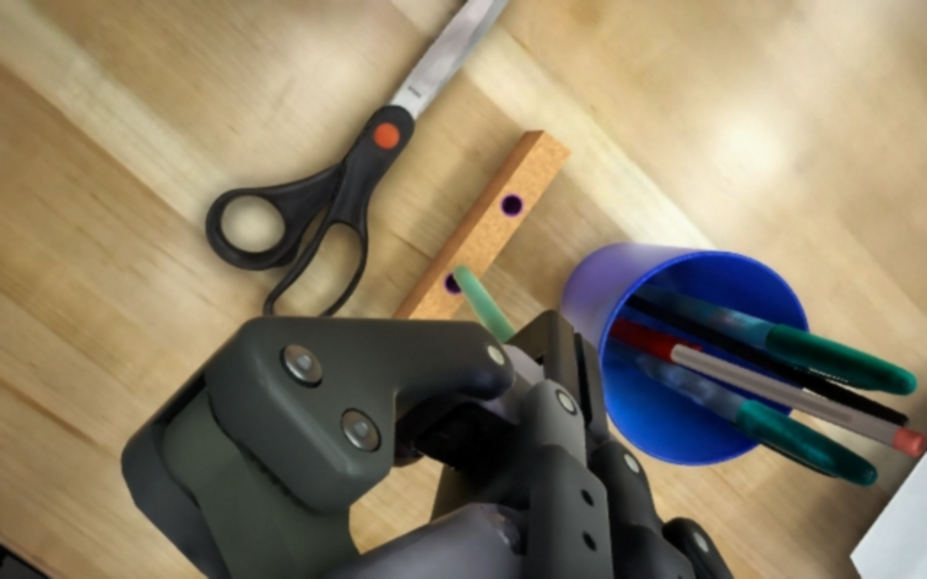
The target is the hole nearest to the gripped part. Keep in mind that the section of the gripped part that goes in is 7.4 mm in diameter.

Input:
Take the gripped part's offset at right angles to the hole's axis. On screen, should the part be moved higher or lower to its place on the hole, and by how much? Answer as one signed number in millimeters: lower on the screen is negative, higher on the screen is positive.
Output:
-4.8 mm
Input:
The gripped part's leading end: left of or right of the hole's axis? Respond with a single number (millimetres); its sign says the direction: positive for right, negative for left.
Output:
2.1
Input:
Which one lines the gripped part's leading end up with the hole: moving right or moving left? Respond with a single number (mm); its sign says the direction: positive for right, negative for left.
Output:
-2.1
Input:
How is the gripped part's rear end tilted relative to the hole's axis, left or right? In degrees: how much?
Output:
0 degrees
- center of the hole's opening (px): [455, 283]
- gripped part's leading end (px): [461, 272]
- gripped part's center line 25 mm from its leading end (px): [469, 284]
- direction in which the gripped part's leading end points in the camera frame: [-0.13, -0.20, 0.97]
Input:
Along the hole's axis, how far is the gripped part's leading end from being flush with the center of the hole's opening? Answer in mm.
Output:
Can't tell exactly from nearly end-on: probably 0 to 30 mm. A side view would settle it.
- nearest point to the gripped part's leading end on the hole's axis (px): [456, 284]
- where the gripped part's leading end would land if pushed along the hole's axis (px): [460, 271]
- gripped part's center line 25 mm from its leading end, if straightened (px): [468, 284]
